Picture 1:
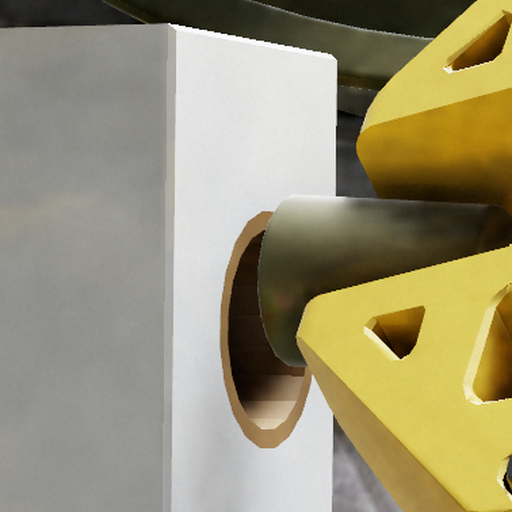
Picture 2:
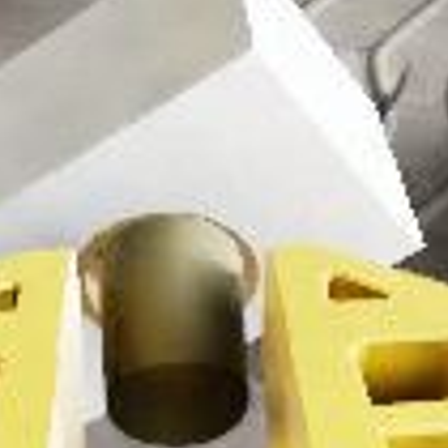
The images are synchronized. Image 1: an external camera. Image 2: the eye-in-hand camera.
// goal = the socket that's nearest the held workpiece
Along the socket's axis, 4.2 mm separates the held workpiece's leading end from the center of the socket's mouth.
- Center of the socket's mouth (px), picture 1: (269, 329)
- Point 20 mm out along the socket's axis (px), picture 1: (497, 331)
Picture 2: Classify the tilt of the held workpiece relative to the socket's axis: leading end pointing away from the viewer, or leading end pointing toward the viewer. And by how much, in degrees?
0°
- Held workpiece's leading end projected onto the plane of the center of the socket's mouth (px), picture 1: (244, 280)
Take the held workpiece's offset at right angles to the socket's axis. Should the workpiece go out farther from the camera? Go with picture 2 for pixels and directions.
Yes
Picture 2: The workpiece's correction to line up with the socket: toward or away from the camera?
Away
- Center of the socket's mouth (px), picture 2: (165, 282)
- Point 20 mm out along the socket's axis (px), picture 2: (177, 433)
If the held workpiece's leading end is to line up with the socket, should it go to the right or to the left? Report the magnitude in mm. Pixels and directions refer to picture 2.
Left, 0.5 mm
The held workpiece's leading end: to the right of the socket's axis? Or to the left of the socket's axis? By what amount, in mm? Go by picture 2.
Right, 0.5 mm
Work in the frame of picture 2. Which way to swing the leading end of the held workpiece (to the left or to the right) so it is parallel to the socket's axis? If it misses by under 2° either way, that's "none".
none
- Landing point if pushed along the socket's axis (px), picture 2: (167, 236)
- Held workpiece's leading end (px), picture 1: (291, 280)
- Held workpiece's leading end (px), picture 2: (169, 265)
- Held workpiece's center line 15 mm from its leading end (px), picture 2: (176, 381)
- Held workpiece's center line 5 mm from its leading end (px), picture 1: (348, 281)
